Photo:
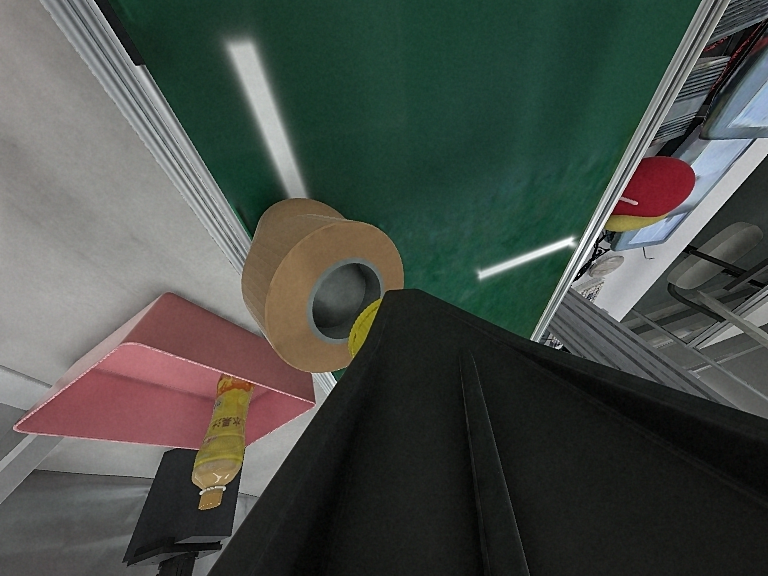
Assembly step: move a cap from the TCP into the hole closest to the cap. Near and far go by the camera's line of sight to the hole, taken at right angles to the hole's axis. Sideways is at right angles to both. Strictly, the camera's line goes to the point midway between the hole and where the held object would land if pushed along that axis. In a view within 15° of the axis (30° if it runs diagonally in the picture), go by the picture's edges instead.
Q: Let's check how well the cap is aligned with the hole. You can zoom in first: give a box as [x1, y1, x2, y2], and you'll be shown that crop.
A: [260, 240, 460, 440]
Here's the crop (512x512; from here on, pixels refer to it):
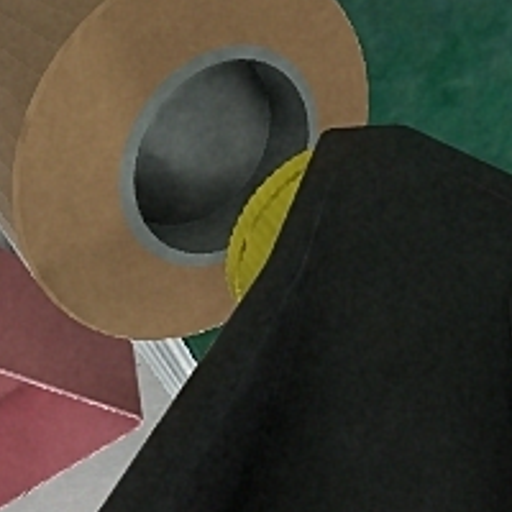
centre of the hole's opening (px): (231, 159)
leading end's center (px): (318, 234)
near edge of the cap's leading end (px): (252, 193)
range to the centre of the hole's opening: 9.8 cm
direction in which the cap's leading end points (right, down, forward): [-0.56, -0.37, 0.74]

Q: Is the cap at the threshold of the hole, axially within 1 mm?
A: no
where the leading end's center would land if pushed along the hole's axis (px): (251, 191)

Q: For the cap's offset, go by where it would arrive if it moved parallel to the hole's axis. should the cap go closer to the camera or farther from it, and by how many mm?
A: closer to the camera, 7.8 mm

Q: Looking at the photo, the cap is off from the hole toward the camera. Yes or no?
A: No

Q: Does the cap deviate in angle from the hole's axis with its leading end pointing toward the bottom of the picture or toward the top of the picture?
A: up

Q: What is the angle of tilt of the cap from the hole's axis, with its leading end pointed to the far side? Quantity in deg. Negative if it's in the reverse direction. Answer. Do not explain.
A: 3

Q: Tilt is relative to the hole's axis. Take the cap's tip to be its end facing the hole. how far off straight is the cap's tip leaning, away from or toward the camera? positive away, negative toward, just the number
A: +3°
